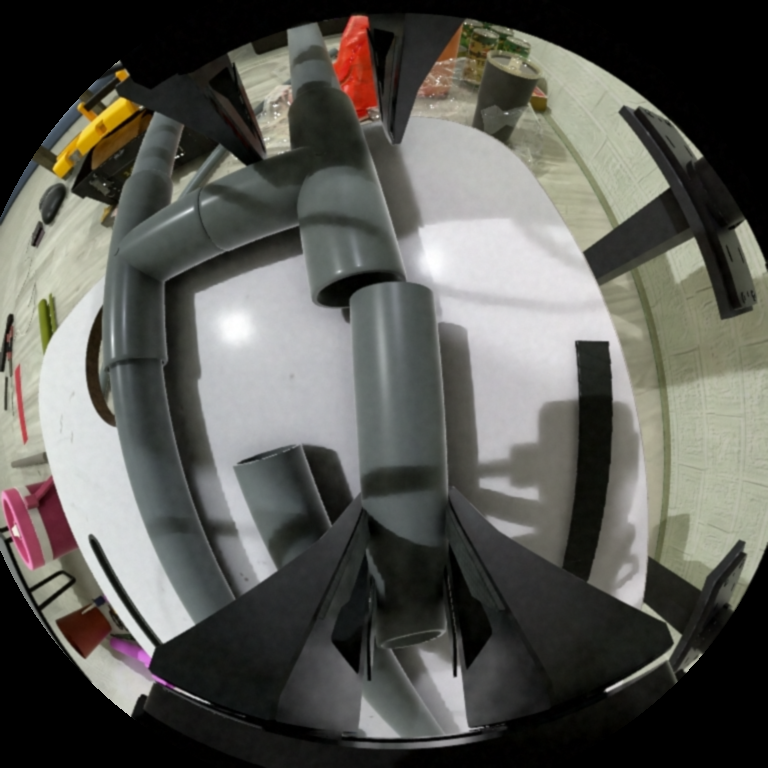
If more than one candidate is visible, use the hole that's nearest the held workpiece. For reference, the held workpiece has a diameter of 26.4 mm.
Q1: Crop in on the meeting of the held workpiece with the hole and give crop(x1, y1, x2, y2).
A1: crop(120, 200, 560, 640)
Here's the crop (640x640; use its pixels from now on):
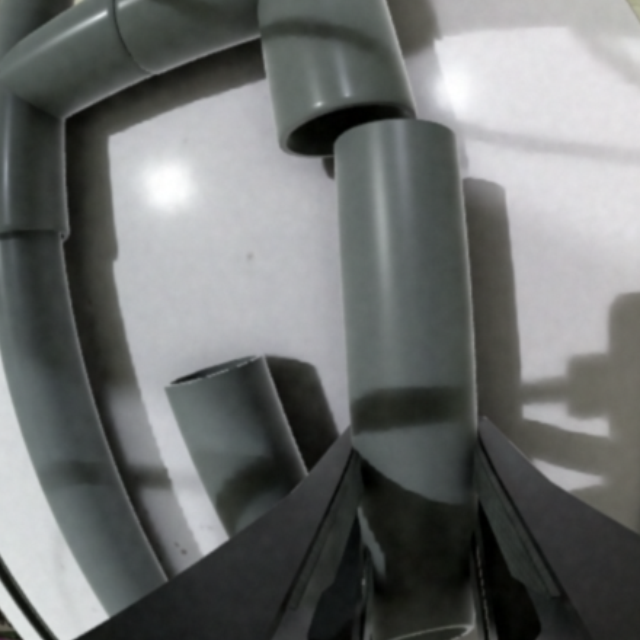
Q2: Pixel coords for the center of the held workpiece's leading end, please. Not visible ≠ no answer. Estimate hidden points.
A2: (395, 143)
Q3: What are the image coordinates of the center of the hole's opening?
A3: (348, 132)
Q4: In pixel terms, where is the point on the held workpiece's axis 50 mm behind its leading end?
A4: (411, 379)
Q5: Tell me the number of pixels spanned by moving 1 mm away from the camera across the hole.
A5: 1.5
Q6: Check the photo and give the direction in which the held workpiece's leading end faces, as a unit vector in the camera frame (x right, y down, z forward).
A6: [-0.06, -1.00, 0.07]
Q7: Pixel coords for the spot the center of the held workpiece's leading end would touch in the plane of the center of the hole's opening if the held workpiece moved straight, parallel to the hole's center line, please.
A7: (389, 118)
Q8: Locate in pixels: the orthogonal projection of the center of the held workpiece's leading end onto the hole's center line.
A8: (353, 156)
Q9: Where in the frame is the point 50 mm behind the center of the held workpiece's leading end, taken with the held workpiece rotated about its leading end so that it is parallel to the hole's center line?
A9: (446, 371)
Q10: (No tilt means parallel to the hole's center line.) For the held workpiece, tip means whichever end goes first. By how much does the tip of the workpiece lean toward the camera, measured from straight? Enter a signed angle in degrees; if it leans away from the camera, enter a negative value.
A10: -3°
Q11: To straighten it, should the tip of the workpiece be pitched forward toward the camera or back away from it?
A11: The tip should be pitched forward toward the camera.
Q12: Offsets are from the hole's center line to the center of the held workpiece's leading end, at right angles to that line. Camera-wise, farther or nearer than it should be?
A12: Nearer
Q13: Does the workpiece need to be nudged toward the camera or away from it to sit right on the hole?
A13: Away from it
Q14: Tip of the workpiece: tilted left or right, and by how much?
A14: Right by 9°
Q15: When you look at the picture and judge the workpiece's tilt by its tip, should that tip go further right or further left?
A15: The tip should go further left.
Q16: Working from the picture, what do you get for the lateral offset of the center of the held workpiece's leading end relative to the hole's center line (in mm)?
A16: 9.9 mm
